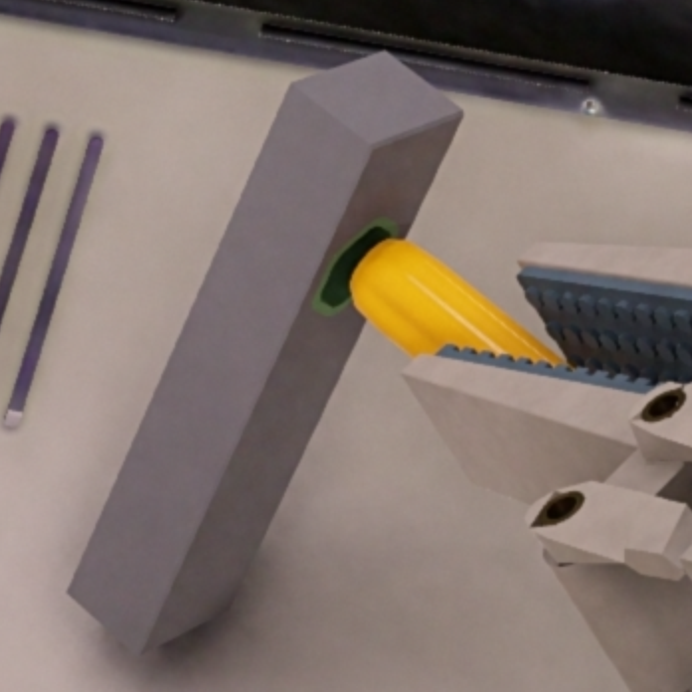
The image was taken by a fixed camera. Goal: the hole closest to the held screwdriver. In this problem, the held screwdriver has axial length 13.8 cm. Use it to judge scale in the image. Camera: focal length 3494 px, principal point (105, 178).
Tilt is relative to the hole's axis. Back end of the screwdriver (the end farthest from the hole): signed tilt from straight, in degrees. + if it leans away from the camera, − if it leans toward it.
2°
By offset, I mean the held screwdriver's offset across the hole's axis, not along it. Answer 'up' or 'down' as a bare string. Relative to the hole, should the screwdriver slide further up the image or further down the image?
down
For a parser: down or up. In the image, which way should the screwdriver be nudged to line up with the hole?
down
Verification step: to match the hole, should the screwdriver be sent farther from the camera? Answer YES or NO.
YES
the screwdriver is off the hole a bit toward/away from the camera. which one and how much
toward, 3.4 mm
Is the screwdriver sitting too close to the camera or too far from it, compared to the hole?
Too close
